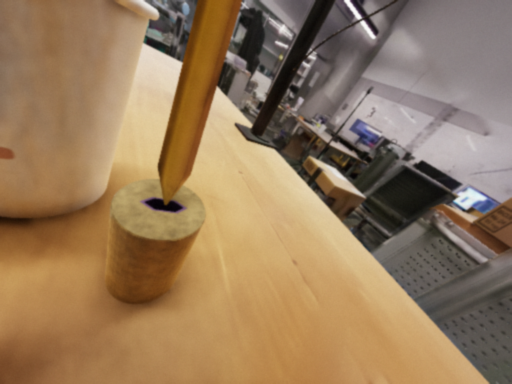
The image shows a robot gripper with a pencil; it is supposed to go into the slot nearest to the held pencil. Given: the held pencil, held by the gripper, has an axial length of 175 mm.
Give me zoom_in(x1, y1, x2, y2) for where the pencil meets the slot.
zoom_in(130, 80, 300, 250)
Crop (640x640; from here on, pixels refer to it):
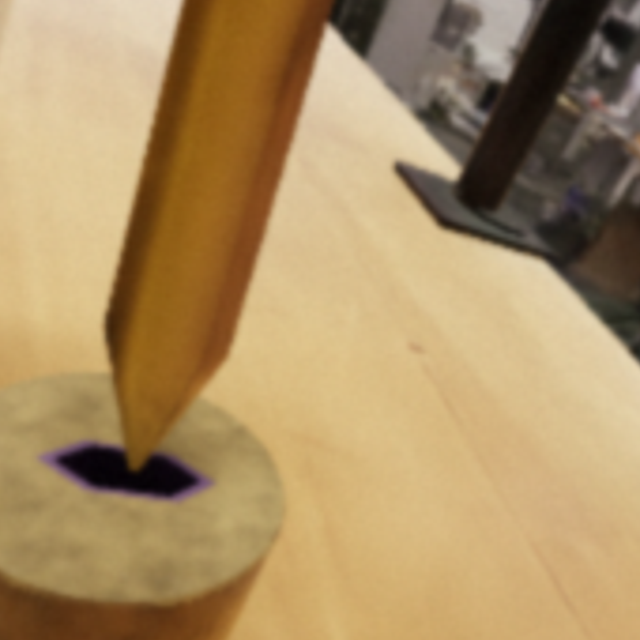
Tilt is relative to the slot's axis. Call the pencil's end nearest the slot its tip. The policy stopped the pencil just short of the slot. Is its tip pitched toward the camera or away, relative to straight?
Its tip is pitched toward the camera.
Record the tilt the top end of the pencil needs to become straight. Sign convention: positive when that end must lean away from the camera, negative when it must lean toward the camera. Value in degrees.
-18°
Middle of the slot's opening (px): (131, 471)
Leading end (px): (133, 470)
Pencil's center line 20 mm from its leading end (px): (180, 299)
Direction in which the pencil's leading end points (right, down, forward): [-0.36, 0.90, 0.24]
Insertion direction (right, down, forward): [-0.46, 0.73, 0.50]
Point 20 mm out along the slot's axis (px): (173, 326)
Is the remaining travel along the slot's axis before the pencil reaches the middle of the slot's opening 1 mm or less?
Yes
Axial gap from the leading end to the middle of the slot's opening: 0.5 mm
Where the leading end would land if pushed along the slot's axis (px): (132, 473)
